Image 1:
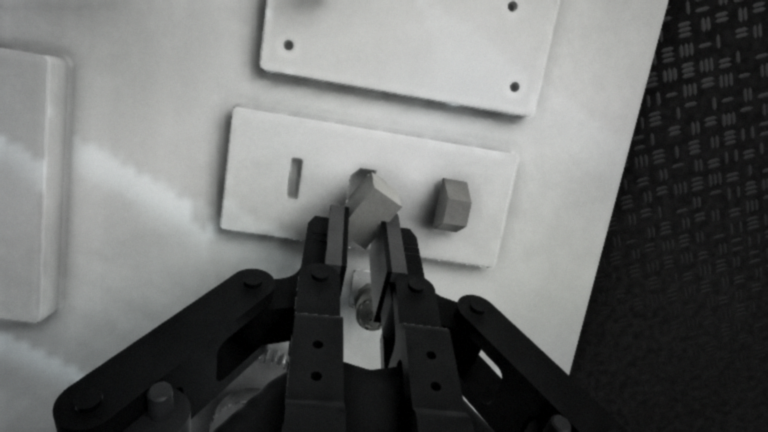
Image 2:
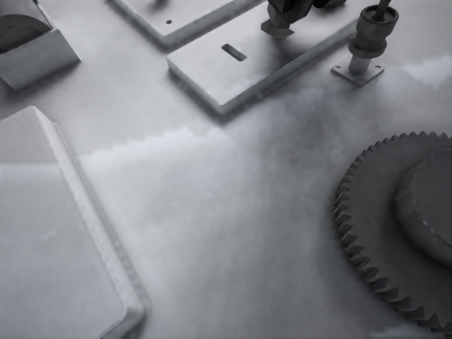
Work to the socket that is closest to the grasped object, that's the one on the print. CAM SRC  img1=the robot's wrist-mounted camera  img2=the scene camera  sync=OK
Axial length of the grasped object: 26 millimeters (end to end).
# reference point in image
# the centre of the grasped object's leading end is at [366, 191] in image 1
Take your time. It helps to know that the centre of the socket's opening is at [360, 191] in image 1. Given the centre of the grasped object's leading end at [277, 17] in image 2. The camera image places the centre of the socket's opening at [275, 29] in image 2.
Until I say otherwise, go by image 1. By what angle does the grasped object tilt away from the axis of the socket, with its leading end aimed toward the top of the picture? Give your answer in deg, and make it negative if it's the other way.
13
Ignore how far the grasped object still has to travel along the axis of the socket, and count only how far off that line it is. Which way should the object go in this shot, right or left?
It should go left.
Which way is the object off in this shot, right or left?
It's off to the right.
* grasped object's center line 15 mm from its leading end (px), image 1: [368, 207]
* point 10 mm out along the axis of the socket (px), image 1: [360, 195]
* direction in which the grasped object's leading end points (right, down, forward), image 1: [-0.08, -0.42, 0.90]
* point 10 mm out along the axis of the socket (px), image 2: [276, 9]
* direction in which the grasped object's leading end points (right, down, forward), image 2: [-0.06, 0.38, 0.92]
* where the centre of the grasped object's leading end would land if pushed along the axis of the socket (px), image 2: [276, 26]
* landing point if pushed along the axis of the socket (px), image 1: [365, 189]
